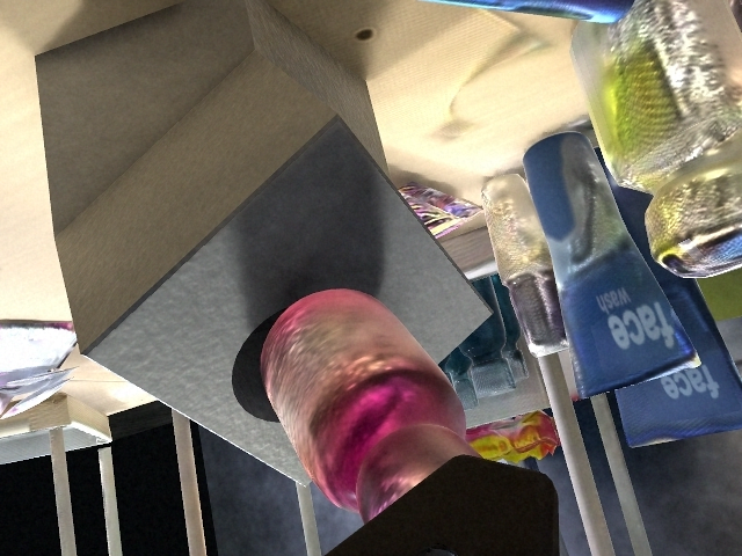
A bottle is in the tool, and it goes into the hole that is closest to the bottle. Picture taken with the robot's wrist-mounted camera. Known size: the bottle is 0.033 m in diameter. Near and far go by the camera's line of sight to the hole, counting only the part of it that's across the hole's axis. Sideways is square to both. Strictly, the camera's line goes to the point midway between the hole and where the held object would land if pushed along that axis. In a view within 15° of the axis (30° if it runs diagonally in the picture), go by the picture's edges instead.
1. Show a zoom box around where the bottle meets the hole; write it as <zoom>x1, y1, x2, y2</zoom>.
<zoom>10, 136, 430, 556</zoom>
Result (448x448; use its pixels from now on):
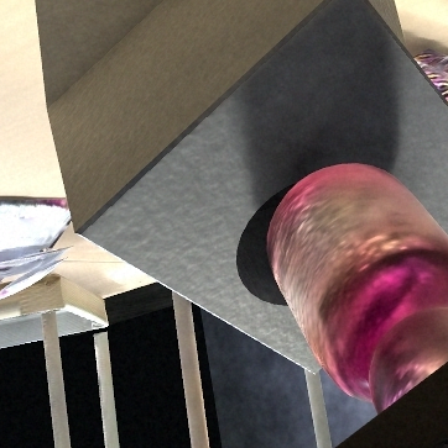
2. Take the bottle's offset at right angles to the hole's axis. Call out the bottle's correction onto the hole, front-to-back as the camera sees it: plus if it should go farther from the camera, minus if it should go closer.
+2.6 mm
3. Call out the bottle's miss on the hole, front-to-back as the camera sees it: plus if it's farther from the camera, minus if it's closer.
-2.6 mm
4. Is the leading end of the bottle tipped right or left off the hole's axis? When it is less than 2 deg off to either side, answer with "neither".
neither
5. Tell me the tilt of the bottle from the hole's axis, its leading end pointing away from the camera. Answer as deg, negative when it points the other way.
14
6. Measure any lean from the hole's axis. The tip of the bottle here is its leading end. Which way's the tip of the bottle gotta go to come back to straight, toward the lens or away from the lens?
Toward
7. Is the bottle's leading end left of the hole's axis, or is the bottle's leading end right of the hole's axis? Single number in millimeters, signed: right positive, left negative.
6.1
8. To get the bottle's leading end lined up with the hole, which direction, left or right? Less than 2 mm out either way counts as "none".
Left
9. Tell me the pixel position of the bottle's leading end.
x=339, y=228
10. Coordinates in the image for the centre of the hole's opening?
x=314, y=242
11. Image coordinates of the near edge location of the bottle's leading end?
x=304, y=174
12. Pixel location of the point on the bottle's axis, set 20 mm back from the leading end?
x=368, y=272
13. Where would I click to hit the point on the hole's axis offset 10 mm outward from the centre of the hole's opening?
x=332, y=270
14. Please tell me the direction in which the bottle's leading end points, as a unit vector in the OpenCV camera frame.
[-0.33, -0.32, 0.89]
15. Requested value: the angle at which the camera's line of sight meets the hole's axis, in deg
44
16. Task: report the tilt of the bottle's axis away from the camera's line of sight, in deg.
30
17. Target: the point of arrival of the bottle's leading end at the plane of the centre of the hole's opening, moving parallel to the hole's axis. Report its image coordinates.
x=333, y=219
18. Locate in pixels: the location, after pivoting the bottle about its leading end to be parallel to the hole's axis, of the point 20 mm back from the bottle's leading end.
x=380, y=287
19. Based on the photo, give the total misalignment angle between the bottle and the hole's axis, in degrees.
14
